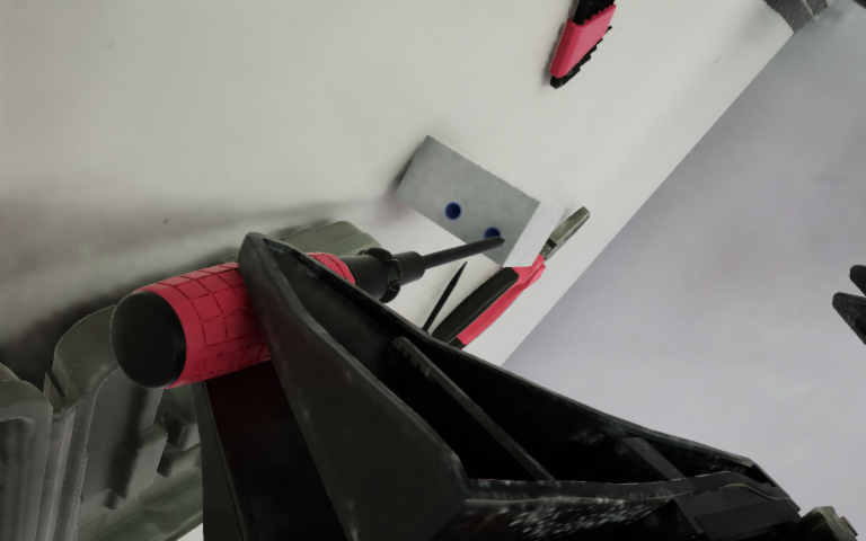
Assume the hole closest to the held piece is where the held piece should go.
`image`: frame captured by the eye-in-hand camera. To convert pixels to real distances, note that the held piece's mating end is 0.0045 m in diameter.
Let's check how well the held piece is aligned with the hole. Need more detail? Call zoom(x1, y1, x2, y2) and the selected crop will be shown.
zoom(420, 180, 540, 300)
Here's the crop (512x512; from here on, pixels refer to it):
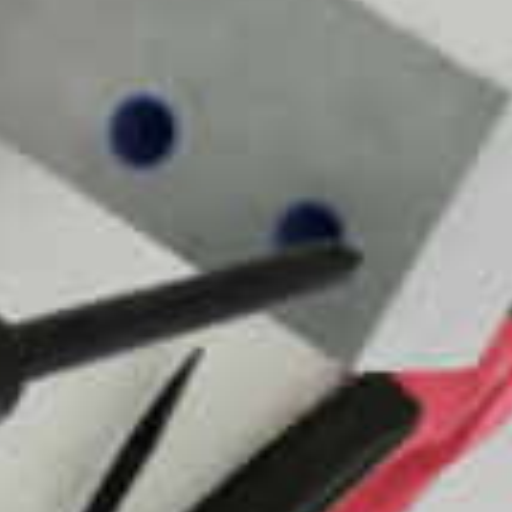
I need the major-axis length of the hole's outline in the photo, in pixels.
66
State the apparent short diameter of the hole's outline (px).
62
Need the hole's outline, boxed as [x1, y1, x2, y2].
[278, 205, 340, 271]
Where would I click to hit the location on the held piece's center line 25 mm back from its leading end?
[232, 292]
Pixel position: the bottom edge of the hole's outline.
[306, 272]
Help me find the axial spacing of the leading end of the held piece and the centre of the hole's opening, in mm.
4.2
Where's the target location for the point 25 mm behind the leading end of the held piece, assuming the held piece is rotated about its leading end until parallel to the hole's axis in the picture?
[265, 250]
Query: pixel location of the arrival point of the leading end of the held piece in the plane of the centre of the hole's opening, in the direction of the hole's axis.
[369, 258]
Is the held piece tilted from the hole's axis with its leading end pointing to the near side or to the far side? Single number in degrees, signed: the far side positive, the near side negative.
-6
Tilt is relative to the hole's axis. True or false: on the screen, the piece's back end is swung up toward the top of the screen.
False
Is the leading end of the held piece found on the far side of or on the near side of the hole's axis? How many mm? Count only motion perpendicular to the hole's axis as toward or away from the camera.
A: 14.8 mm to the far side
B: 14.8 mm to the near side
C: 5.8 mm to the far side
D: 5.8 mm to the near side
D
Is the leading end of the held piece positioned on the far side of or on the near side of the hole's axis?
near side
